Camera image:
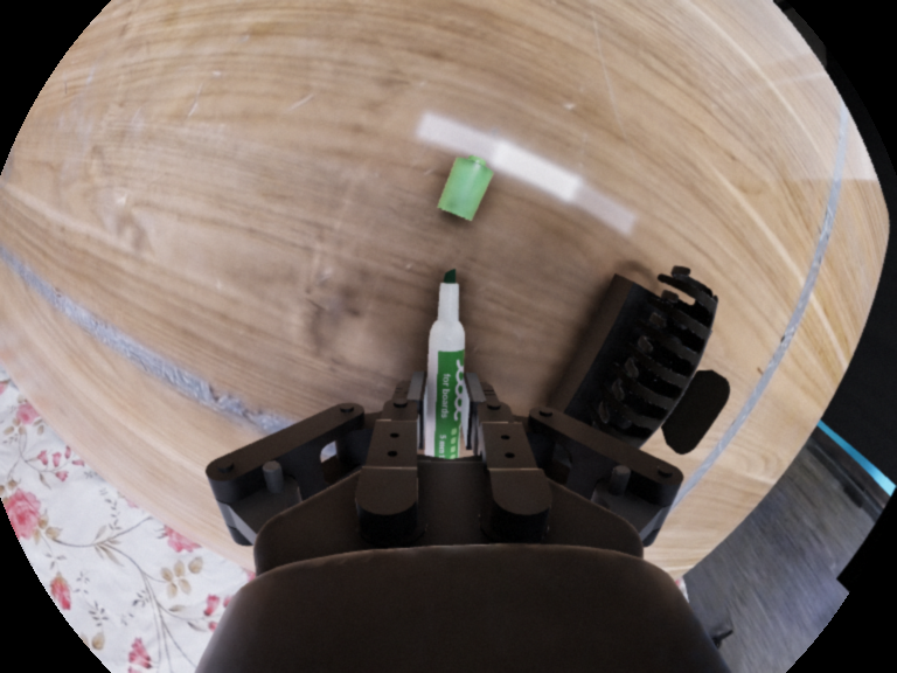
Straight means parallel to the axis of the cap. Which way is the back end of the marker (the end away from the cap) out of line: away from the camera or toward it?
Toward it

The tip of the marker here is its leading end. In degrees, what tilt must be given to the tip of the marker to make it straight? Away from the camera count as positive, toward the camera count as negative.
-7.6°

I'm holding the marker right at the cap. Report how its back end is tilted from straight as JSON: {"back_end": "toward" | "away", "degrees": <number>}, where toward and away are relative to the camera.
{"back_end": "toward", "degrees": 7.6}

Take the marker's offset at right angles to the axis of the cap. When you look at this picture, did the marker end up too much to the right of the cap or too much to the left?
right

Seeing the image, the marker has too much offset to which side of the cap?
The right

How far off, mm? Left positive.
-8 mm

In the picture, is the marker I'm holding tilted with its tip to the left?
Yes

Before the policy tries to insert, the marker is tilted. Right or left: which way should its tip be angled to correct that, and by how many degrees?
Right, 19.7 degrees

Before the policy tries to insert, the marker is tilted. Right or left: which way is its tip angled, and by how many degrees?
Left, 19.7 degrees
